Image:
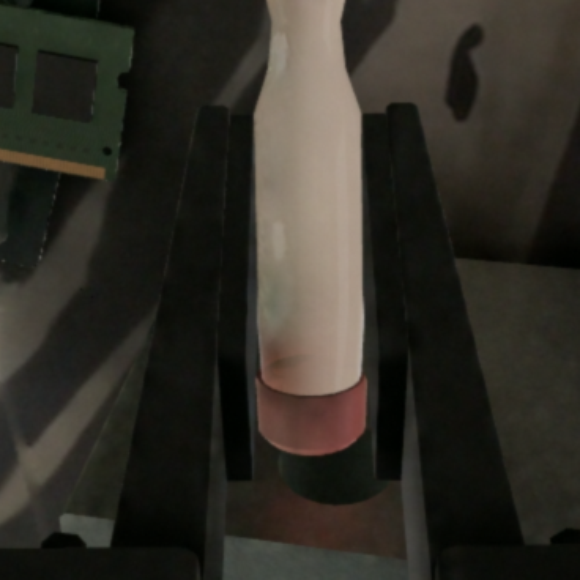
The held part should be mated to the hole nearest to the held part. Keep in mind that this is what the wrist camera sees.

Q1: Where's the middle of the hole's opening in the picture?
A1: (336, 462)
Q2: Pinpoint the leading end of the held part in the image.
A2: (311, 434)
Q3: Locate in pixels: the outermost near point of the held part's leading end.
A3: (311, 460)
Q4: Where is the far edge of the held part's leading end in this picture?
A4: (312, 411)
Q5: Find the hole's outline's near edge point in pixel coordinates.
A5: (338, 505)
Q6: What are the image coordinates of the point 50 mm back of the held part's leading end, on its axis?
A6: (306, 79)
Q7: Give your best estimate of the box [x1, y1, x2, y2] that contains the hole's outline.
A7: [277, 422, 396, 505]
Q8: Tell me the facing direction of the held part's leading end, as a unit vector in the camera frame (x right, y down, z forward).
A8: [0.02, 0.97, 0.23]
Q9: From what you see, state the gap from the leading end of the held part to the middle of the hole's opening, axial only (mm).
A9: 10.1 mm
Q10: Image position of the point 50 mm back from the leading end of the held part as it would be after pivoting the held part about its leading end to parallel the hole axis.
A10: (305, 113)
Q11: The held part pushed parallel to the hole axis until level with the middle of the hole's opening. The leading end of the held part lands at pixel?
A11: (313, 489)
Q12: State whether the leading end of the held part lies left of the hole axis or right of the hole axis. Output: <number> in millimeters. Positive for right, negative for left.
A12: -3.5
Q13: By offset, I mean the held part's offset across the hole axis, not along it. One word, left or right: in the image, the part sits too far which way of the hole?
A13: left
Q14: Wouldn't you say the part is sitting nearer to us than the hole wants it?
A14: Yes
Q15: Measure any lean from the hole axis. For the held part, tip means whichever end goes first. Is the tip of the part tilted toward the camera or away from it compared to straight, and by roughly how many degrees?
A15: Toward the camera, 15°
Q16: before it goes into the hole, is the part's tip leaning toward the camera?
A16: yes
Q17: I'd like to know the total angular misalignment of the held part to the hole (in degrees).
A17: 15°
